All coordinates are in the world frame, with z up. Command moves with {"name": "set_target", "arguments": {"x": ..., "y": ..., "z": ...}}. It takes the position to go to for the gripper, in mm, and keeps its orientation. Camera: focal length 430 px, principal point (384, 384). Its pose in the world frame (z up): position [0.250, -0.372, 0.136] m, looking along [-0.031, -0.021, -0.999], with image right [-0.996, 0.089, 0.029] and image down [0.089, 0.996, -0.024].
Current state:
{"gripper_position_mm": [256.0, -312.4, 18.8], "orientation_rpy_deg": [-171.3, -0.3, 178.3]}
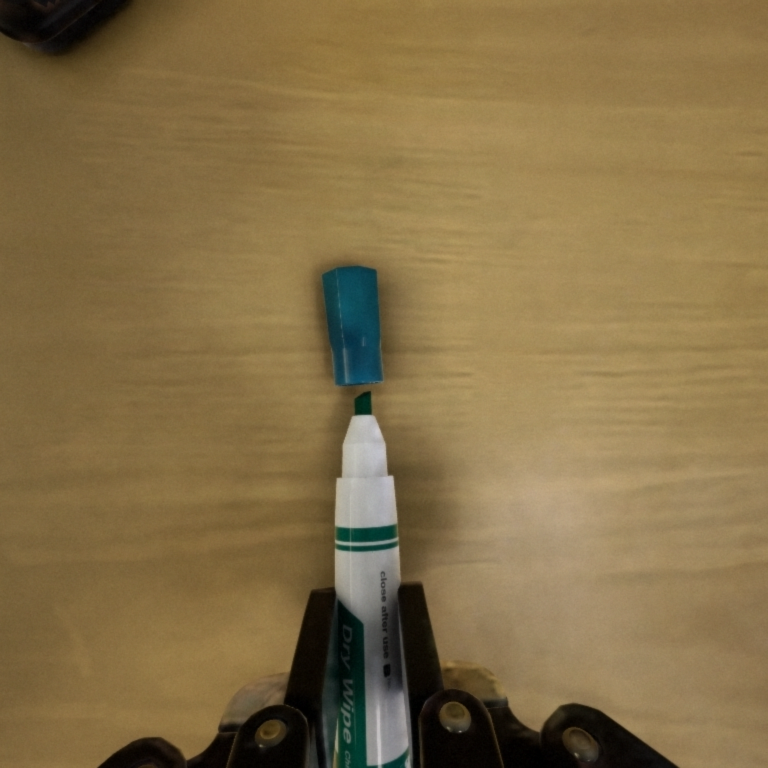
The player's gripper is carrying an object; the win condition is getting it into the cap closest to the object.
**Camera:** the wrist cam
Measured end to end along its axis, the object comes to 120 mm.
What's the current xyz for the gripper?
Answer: [256.0, -312.4, 18.8]
